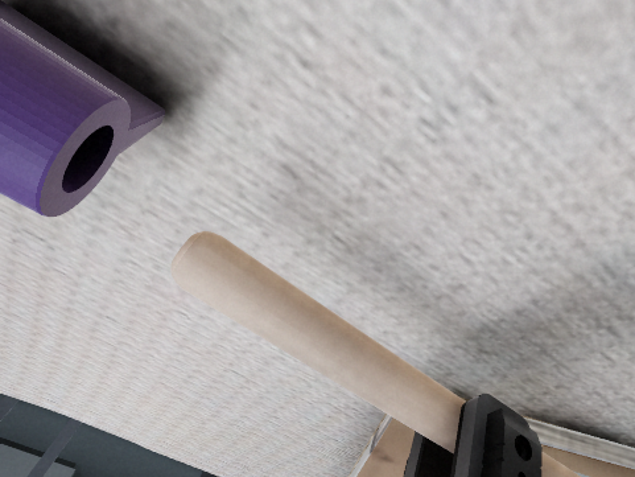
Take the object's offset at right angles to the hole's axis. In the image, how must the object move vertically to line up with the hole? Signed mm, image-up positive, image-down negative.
+6.8 mm

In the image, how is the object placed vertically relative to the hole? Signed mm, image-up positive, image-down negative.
-6.8 mm

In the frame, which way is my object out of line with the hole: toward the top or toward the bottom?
bottom

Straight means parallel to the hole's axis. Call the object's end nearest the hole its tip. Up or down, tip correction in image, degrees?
Down 3°

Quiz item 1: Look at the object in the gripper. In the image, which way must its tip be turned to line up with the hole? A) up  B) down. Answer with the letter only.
B

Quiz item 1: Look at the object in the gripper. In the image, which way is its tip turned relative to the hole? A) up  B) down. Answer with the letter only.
A
